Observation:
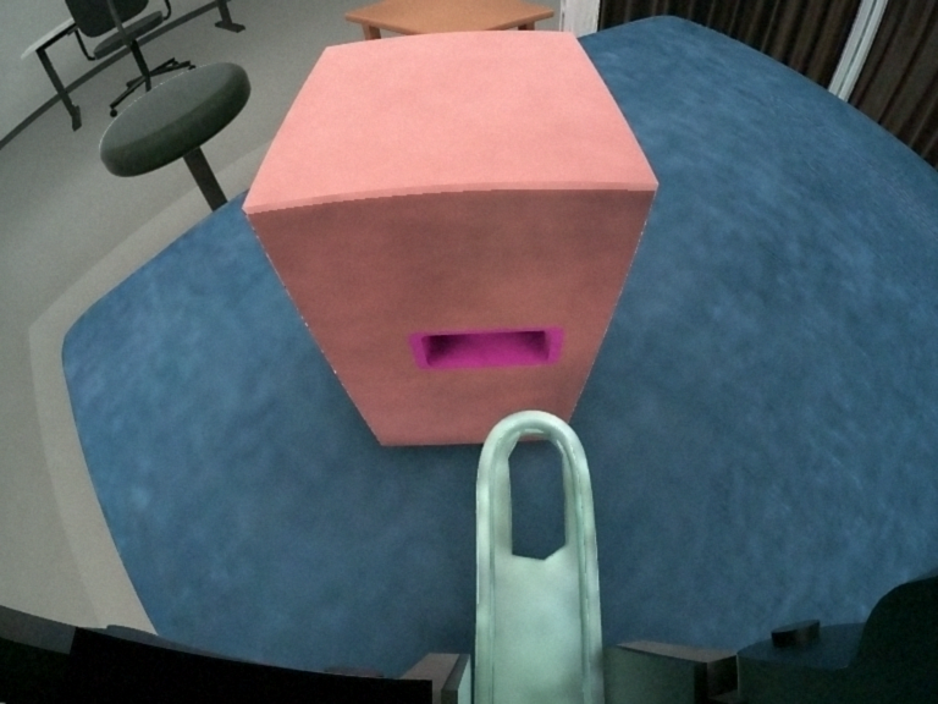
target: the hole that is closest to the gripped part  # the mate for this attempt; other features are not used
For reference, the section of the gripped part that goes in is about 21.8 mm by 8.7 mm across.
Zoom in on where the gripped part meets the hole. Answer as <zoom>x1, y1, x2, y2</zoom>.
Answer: <zoom>250, 204, 750, 704</zoom>
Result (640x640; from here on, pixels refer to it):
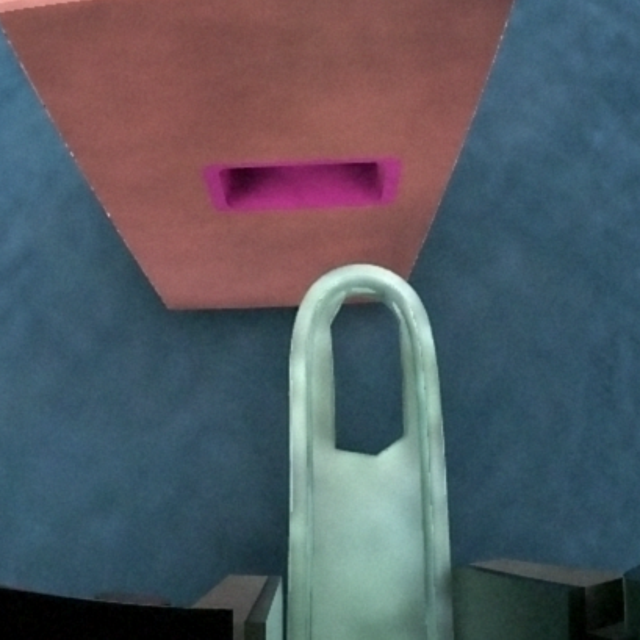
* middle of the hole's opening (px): [303, 186]
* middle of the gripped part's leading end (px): [357, 272]
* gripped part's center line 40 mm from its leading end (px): [370, 531]
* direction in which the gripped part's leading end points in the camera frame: [0.00, -0.85, 0.53]
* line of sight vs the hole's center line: 59°
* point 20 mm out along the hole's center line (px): [310, 310]
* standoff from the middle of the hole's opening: 11.2 mm
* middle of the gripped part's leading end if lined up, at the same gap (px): [307, 252]
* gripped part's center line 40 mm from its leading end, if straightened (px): [375, 530]
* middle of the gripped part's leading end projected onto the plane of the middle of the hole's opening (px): [351, 210]
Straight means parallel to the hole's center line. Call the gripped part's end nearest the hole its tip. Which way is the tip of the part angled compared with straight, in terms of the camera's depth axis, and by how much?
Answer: Away from the camera, 2°
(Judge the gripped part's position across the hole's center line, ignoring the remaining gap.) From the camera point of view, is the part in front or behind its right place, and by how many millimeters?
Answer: Behind, 9.0 mm
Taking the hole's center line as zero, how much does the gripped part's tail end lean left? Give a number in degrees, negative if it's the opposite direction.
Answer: +1
